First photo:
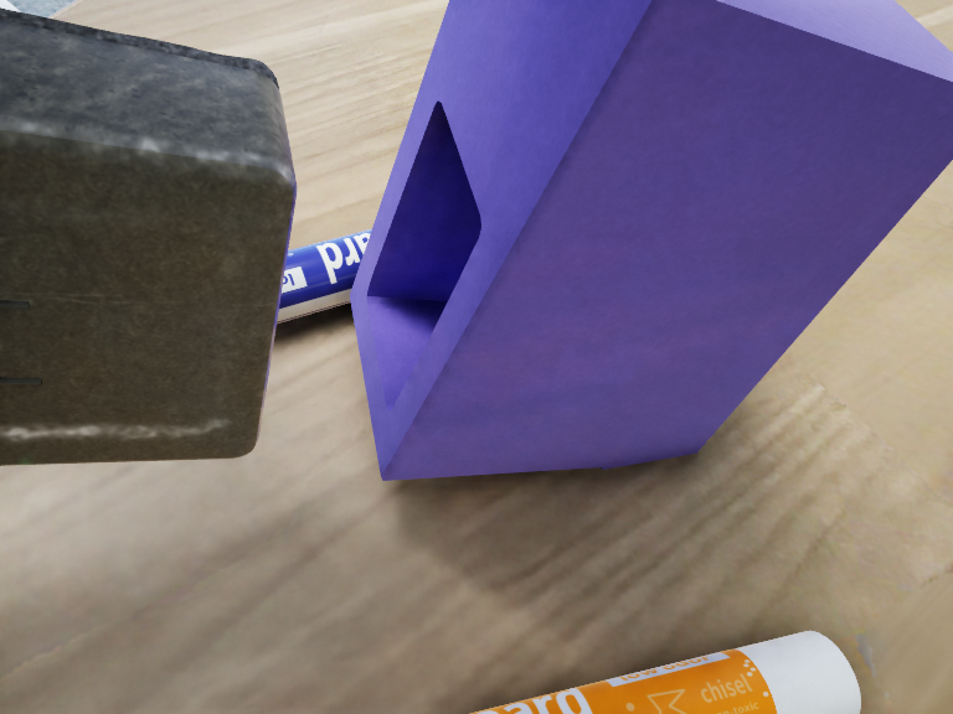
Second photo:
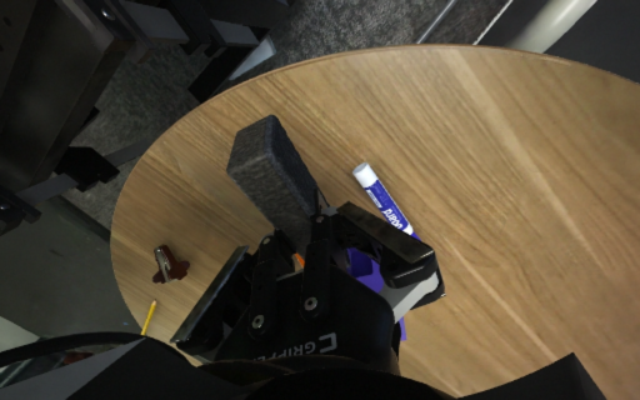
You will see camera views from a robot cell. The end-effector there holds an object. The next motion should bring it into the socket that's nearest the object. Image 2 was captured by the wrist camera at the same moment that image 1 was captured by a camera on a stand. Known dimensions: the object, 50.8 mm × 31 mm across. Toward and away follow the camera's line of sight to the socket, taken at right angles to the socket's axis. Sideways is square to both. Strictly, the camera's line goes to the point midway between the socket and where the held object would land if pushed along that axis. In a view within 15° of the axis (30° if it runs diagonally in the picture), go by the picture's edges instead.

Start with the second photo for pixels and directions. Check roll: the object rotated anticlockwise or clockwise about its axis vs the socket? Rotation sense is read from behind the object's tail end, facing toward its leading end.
Anticlockwise
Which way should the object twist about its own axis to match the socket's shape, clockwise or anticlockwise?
Clockwise
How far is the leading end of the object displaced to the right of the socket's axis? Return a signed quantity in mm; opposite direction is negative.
-16
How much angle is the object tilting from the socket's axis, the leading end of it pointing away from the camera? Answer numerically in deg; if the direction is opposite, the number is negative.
0
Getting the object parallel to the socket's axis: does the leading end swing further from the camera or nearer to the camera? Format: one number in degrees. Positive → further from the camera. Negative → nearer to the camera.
0
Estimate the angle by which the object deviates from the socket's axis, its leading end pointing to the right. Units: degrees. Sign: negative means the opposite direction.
-1
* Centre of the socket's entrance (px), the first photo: (411, 269)
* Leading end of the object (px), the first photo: (269, 274)
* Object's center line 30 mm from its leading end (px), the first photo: (22, 254)
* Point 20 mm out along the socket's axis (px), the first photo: (301, 260)
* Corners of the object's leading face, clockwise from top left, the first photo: (281, 66), (302, 177), (258, 458), (249, 330)
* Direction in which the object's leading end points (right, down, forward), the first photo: [0.91, 0.03, 0.41]
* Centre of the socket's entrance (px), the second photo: (354, 252)
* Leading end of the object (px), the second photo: (331, 249)
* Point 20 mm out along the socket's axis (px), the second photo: (347, 242)
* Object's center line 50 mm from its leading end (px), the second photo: (306, 216)
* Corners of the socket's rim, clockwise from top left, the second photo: (338, 235), (367, 227), (373, 274), (339, 280)
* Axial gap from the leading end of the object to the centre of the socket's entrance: 28 mm
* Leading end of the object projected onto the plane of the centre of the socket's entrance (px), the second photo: (342, 264)
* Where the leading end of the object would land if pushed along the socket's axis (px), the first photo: (443, 286)
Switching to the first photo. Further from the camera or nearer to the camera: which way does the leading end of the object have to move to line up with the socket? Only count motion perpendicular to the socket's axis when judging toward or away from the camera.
Further
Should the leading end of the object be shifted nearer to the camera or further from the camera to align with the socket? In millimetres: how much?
Further, 16 mm
